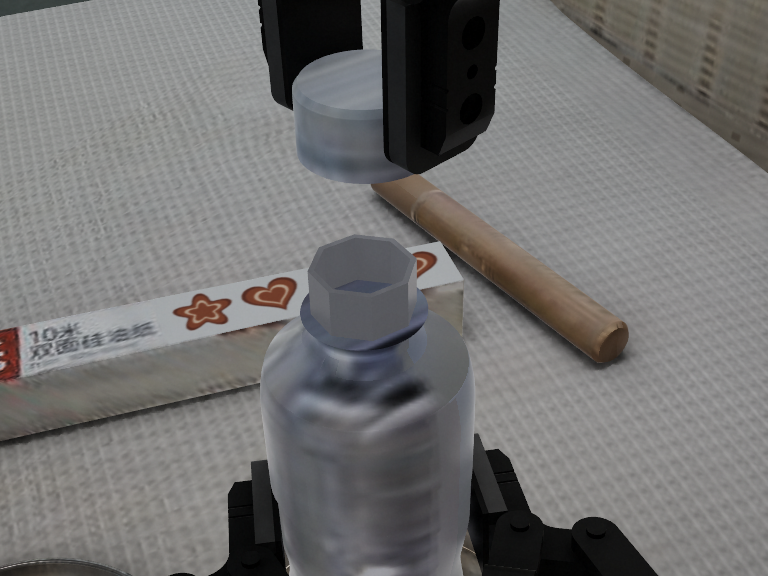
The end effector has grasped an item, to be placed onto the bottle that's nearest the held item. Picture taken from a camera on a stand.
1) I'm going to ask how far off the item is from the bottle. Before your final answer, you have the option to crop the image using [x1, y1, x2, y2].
[170, 100, 470, 400]
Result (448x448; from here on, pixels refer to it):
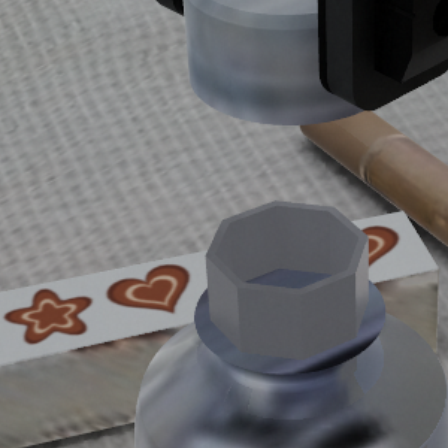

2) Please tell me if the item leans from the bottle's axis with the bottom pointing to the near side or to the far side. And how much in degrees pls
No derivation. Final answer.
1° to the near side
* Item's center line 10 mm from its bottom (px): (293, 9)
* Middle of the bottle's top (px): (287, 245)

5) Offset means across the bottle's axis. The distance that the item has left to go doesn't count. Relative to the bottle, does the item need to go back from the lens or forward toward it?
Forward toward the lens, 0.7 mm.

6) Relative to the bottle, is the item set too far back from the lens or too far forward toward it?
Too far back from the lens, 0.7 mm.
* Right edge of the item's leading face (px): (401, 67)
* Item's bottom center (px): (295, 70)

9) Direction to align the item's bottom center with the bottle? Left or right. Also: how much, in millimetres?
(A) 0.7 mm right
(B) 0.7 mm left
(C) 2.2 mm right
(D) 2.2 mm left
D
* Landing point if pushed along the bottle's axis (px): (300, 242)
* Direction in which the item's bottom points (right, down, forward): [0.02, 0.81, 0.59]
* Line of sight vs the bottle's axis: 54°
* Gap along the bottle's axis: 31.3 mm
